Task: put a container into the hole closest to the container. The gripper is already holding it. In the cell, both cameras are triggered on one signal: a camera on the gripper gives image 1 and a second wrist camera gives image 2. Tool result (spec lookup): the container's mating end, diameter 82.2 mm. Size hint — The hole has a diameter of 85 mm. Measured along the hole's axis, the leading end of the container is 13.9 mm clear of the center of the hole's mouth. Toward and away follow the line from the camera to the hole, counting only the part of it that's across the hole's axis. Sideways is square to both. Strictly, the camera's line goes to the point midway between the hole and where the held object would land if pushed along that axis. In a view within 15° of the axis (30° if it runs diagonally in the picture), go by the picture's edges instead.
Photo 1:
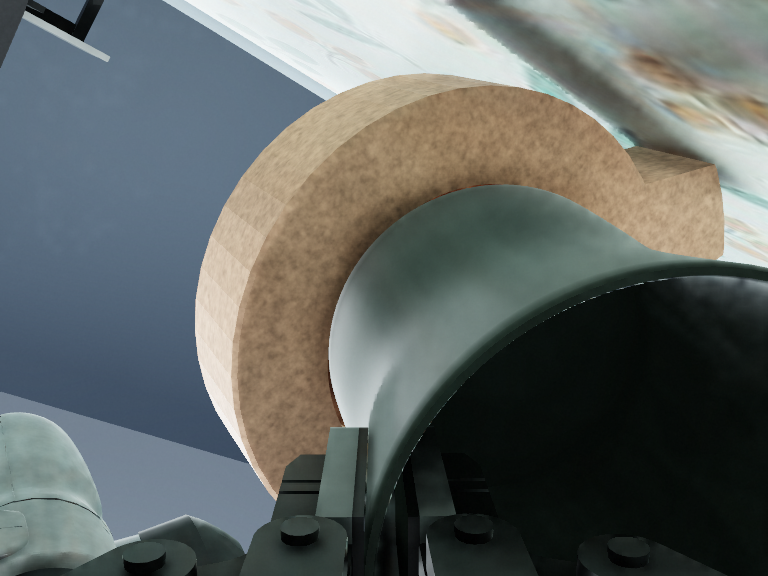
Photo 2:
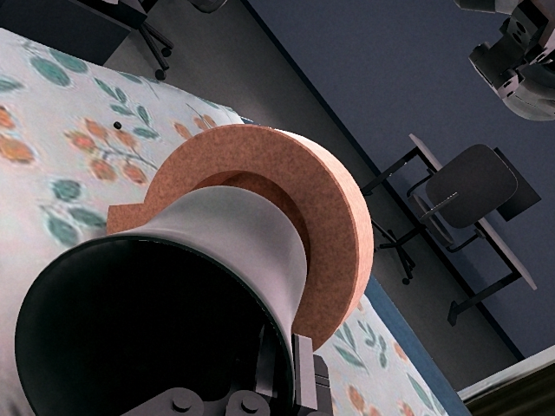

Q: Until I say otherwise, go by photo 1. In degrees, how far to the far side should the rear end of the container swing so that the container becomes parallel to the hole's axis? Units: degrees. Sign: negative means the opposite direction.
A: 16

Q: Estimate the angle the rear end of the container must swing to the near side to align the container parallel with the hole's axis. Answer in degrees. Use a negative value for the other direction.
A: -16

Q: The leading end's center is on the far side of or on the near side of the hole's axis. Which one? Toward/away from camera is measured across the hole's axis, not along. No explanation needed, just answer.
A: Near side

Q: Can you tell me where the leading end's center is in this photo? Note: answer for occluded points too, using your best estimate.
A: (490, 344)

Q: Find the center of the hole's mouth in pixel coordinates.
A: (473, 339)

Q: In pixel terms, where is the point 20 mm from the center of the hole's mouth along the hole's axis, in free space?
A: (515, 367)

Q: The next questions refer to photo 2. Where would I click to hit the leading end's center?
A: (226, 263)

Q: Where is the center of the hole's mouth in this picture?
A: (236, 249)

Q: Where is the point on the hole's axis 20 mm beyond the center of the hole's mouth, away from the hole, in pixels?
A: (217, 254)

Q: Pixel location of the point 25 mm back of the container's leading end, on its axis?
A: (213, 283)

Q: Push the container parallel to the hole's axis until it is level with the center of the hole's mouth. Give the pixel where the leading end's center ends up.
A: (239, 259)

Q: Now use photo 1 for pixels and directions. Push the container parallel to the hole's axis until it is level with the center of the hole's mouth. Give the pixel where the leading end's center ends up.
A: (461, 326)

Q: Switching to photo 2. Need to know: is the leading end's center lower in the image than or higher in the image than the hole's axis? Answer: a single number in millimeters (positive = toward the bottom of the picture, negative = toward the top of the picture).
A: 6

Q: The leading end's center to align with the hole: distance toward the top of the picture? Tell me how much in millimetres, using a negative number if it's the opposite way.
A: 6
